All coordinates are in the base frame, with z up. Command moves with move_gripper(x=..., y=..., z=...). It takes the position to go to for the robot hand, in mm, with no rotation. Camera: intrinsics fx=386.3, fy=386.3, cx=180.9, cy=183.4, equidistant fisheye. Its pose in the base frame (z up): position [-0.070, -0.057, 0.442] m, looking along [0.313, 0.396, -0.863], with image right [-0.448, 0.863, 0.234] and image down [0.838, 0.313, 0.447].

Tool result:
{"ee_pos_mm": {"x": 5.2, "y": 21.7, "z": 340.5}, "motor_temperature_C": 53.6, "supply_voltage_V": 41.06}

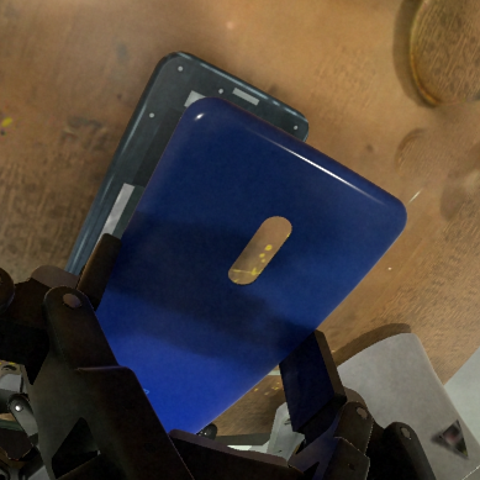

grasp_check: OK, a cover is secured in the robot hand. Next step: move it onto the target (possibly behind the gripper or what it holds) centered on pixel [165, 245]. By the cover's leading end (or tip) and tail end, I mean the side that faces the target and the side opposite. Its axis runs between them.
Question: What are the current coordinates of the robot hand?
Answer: {"x": 5.2, "y": 21.7, "z": 340.5}
